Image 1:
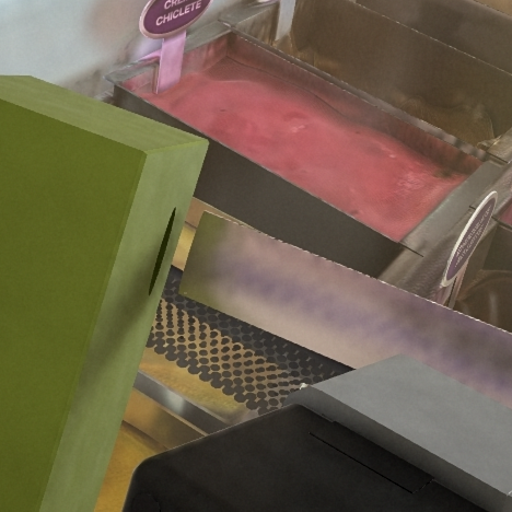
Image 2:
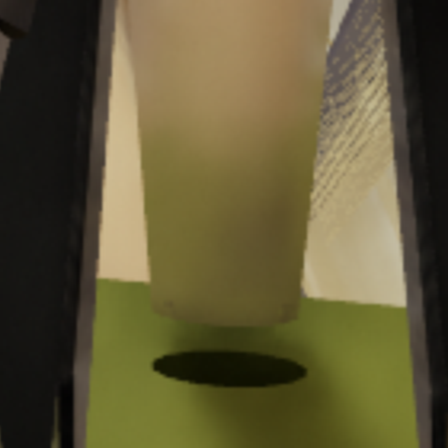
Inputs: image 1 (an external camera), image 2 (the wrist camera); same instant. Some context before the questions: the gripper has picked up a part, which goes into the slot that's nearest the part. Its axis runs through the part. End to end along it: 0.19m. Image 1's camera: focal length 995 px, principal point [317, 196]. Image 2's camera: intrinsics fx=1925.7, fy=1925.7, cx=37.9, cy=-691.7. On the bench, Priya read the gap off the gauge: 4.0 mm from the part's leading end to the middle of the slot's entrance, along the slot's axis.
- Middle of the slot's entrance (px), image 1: [162, 252]
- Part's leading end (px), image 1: [191, 252]
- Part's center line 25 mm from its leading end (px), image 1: [317, 304]
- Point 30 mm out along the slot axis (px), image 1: [319, 311]
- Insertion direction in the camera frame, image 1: [-0.93, -0.34, 0.14]
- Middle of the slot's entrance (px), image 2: [228, 368]
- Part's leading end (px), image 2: [224, 311]
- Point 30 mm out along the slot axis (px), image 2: [229, 258]
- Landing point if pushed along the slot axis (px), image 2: [224, 325]
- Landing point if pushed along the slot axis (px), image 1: [171, 244]
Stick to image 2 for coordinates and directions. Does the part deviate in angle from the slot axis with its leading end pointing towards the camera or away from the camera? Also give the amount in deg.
Away, 5 deg
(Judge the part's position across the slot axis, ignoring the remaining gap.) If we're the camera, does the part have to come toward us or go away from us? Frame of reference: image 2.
toward us
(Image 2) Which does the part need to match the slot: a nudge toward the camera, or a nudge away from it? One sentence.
It needs a nudge toward the camera.
